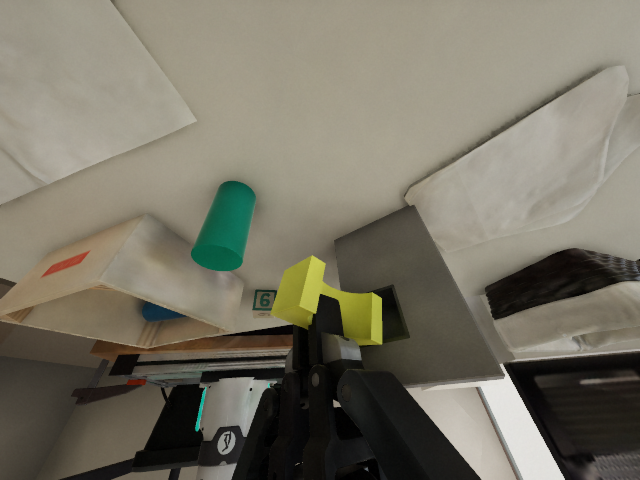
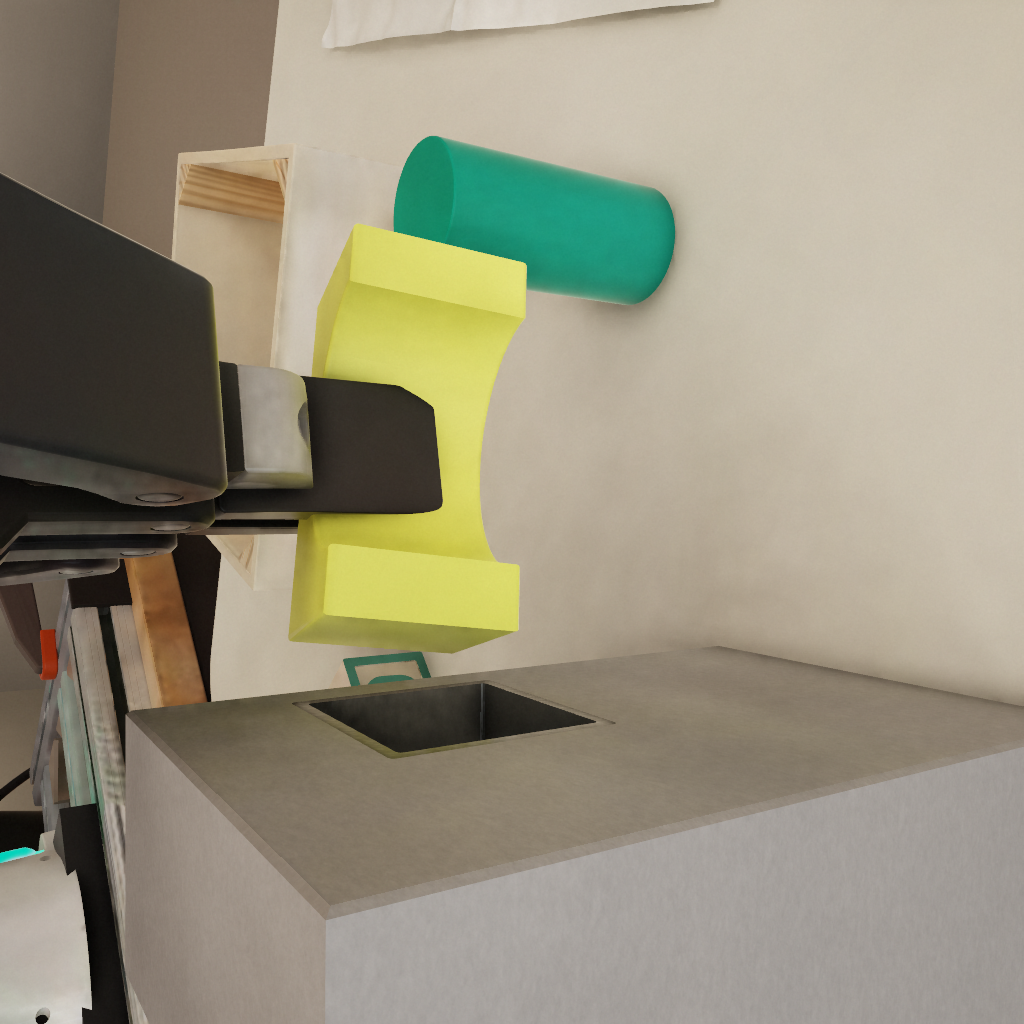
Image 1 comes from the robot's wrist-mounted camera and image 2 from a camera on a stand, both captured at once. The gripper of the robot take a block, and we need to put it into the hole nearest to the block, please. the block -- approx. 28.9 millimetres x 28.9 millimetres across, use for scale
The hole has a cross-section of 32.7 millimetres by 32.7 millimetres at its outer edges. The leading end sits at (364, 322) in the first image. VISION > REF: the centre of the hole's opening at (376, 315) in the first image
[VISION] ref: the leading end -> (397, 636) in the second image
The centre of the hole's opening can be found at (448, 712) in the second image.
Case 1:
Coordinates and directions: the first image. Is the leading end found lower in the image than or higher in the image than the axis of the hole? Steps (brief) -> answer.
Leading end at (364, 322), hole at (376, 315)
Gap along the axis ≈ 11.4 mm
Pushed straight in, it lands at (371, 325)
Its miss has a component of 11.6 px toward the bottom of the picture
Scale that way ≈ 1.44 px/mm
Offset = 11.6 / 1.44 = 8.1 mm
Answer: Lower
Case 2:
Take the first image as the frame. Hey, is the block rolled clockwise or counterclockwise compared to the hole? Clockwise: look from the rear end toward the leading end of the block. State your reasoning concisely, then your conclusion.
Across its leading end, its midline runs from (363, 345) to (365, 301)
Matched to the hole, that would run from (366, 345) to (362, 302)
So it's rolled about 11° clockwise
Answer: Clockwise
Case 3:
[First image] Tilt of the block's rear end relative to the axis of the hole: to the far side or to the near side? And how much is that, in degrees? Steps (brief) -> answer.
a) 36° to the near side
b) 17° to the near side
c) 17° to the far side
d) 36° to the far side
If it were straight, the block would be seen about 27° from end-on
It's seen about 44° from end-on
Its rear end leans 44 - 27 = 17° to the far side, so its leading end points to the near side
Answer: c
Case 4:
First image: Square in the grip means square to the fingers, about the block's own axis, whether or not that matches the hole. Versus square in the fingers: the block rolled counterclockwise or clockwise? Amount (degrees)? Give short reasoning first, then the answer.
Across its leading end, its midline runs from (363, 345) to (365, 301)
Square in the fingers, that would run from (366, 345) to (362, 302)
So it's rolled about 11° clockwise
Answer: Clockwise, 11°
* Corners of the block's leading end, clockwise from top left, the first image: (350, 305), (381, 297), (382, 344), (346, 346)
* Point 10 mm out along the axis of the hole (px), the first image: (370, 311)
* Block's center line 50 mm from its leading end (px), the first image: (305, 292)
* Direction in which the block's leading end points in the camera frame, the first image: [0.76, 0.51, 0.42]
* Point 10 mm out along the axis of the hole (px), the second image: (448, 647)
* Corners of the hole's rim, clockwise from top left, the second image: (307, 703), (484, 683), (598, 722), (398, 753)
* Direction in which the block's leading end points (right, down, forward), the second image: [-0.02, 0.96, -0.27]
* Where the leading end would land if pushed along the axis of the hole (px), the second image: (396, 710)
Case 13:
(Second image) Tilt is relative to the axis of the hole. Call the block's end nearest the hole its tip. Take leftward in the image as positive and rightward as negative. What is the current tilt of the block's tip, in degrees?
2°
